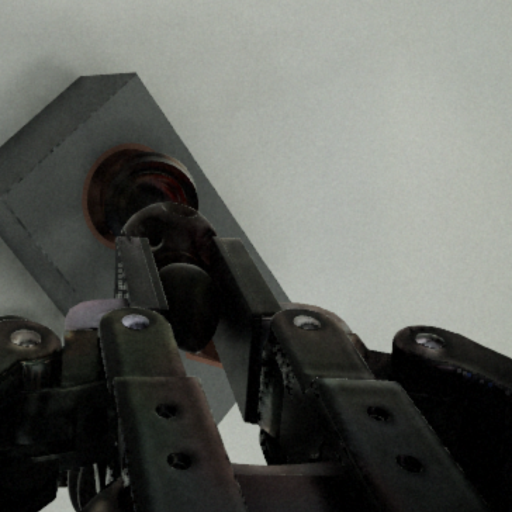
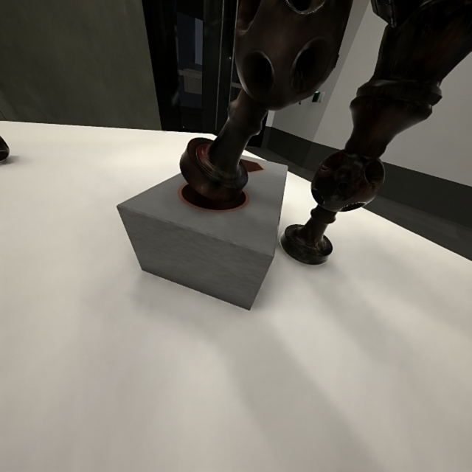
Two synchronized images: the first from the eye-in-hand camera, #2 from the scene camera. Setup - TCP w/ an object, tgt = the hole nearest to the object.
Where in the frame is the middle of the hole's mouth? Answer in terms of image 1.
[129, 197]

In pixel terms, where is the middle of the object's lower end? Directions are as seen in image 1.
[147, 197]

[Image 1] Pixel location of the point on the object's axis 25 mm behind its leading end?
[158, 225]

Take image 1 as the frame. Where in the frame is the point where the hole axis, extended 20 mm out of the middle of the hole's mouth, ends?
[165, 204]

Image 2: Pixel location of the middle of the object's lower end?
[212, 177]

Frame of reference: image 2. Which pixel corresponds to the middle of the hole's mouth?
[214, 193]

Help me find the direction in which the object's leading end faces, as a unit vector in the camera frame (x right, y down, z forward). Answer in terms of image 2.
[-0.51, 0.47, 0.72]

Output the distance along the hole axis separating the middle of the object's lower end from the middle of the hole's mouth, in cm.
0.69

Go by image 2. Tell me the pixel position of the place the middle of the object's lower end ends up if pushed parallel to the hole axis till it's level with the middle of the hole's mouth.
[211, 191]

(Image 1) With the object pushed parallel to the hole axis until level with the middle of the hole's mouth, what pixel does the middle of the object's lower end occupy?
[135, 194]

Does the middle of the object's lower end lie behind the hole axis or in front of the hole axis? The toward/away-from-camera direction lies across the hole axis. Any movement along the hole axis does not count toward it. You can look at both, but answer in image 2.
behind

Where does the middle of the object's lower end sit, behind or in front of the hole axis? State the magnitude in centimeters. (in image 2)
0.17 cm behind

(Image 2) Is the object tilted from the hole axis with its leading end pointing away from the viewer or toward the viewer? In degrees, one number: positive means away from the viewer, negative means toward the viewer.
17

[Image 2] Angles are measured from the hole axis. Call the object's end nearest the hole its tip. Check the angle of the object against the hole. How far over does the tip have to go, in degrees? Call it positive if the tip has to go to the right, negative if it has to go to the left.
+22°

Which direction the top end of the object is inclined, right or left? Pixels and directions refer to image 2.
It is inclined to the right.
